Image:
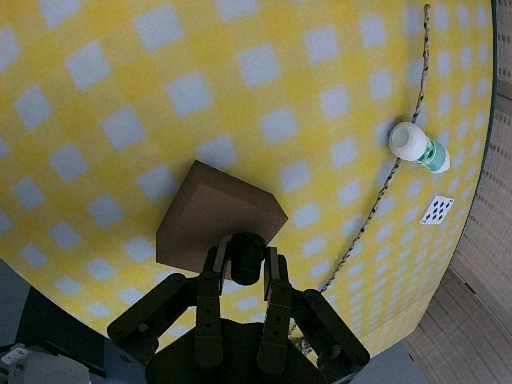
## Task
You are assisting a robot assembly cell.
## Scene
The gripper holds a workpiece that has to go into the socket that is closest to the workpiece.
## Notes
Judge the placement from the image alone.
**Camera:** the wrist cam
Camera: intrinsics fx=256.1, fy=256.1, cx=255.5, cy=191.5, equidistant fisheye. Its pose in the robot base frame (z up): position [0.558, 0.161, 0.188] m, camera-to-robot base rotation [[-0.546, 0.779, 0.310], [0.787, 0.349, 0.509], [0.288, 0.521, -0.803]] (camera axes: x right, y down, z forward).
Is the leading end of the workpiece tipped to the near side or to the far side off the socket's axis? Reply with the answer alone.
Far side
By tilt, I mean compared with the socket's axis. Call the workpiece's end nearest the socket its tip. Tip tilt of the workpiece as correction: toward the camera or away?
As correction, the tip should be tilted 7° toward the camera.
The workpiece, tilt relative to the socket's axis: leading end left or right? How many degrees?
Right, 18°
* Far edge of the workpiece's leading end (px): [251, 259]
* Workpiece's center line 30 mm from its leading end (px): [245, 274]
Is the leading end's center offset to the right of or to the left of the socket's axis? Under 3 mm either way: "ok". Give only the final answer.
Right
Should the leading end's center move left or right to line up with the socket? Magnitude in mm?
Left, 10.0 mm
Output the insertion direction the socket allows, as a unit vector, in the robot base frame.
[0.00, 0.00, -1.00]
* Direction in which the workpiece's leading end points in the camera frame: [0.04, -0.51, 0.86]
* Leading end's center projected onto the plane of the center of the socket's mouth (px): [244, 238]
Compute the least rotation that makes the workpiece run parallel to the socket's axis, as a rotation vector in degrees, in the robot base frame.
[-17, -9, 0]
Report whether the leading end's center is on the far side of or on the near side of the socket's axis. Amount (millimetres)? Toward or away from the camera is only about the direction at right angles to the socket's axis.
Near side, 6.4 mm
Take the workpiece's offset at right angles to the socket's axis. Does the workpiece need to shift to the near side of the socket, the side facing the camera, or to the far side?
far
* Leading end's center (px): [247, 246]
